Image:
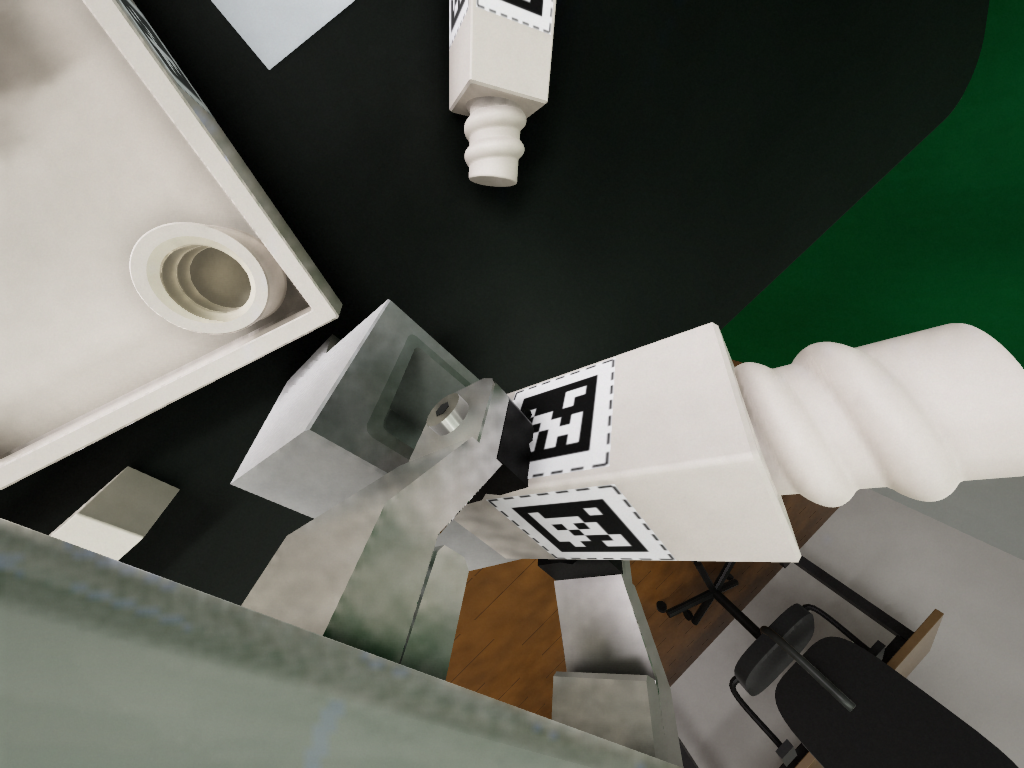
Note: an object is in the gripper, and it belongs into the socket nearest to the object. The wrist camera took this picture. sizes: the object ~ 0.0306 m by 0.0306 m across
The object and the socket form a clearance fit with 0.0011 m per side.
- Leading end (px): (487, 479)
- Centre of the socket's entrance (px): (444, 413)
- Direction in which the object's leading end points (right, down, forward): [-0.78, 0.29, 0.56]
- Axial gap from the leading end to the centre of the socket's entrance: 6.9 mm
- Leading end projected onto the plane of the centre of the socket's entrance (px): (469, 486)
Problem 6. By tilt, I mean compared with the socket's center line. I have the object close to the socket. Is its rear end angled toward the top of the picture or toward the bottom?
Bottom
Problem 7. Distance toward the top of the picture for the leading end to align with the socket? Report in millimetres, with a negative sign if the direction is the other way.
22.3
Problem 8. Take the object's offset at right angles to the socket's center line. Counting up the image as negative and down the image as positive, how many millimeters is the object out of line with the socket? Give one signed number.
+22.3 mm
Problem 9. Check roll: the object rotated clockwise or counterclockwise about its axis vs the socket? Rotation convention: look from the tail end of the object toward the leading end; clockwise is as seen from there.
Clockwise
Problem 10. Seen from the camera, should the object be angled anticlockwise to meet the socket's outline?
Yes
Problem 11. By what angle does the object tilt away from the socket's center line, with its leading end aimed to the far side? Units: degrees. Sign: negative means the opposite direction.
7
